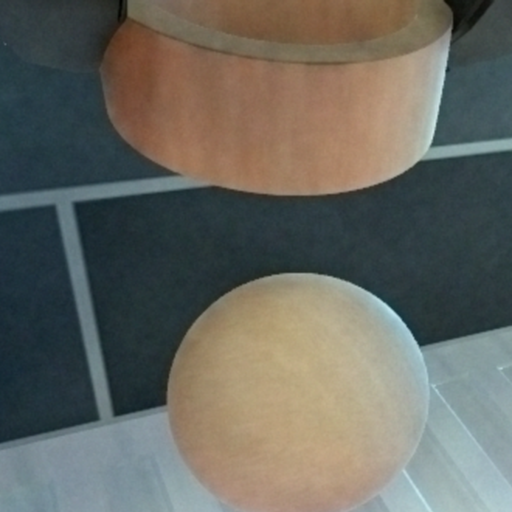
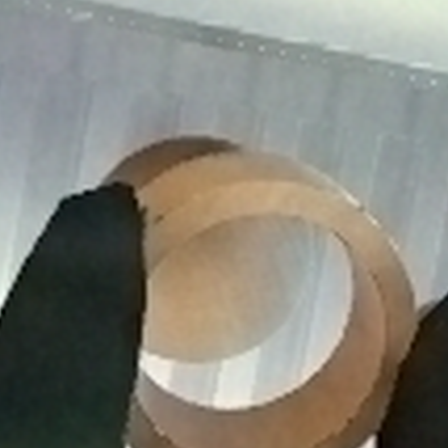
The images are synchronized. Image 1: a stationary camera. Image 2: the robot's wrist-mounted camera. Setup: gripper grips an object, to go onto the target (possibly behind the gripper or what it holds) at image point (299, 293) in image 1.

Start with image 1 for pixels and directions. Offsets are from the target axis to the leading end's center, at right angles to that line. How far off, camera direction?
1.1 mm too far from the camera.
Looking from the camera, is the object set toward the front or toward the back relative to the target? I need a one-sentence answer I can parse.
It is set toward the back.
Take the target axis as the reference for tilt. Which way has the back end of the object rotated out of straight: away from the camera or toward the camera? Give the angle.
Toward the camera, 7°
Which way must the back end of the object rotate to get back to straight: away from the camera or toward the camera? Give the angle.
Away from the camera, 7°
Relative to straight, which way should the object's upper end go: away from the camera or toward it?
Its upper end should go away from the camera.
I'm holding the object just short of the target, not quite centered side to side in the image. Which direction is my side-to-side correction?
Rightward.
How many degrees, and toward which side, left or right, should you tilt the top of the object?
2 degrees, left
